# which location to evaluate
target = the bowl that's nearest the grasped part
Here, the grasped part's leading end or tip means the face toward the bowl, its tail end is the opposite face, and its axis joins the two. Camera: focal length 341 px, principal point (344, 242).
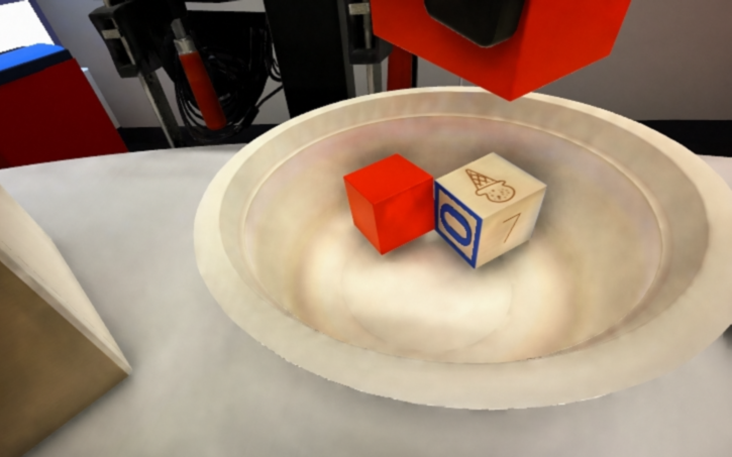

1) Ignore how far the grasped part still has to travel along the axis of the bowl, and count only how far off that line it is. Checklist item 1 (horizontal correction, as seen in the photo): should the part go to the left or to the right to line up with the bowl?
Left

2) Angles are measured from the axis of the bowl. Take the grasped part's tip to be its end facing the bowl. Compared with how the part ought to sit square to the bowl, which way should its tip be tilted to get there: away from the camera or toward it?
Toward it

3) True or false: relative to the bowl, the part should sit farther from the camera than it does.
False
